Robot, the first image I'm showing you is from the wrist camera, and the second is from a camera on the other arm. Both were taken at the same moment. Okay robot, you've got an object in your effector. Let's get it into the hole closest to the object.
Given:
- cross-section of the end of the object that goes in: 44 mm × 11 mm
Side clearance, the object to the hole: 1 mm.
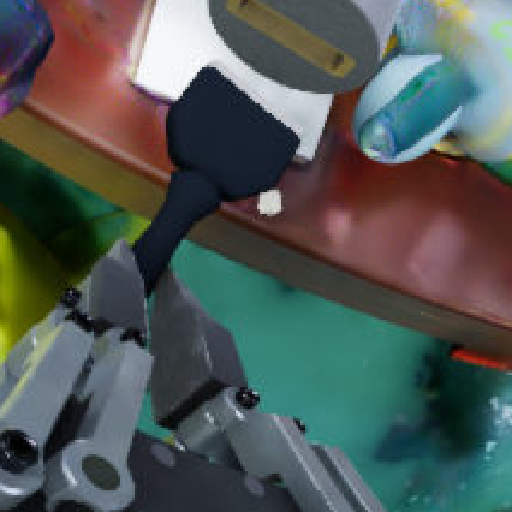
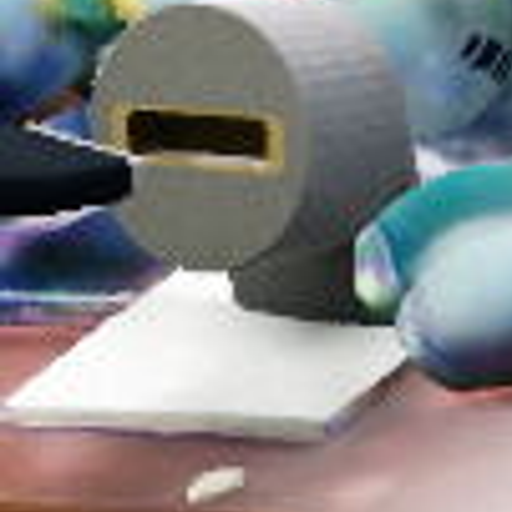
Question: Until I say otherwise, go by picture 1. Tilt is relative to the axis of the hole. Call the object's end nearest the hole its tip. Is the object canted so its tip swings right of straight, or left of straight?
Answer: Right
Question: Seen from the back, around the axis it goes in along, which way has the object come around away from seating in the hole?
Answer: Clockwise
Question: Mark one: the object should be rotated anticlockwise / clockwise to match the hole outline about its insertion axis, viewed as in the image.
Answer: anticlockwise
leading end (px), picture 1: [256, 97]
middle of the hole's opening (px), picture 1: [289, 35]
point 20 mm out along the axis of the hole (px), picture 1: [269, 73]
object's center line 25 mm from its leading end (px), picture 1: [220, 151]
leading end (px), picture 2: [85, 158]
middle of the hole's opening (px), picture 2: [196, 138]
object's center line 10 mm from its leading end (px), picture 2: [46, 165]
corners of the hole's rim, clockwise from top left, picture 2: [126, 108], [267, 119], [268, 169], [127, 157]
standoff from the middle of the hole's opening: 32.1 mm
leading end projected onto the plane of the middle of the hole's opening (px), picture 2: [196, 138]
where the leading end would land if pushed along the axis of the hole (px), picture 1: [289, 34]
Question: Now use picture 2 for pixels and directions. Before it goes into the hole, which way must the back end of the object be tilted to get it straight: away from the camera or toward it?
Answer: The back end must be tilted 4° toward the camera.
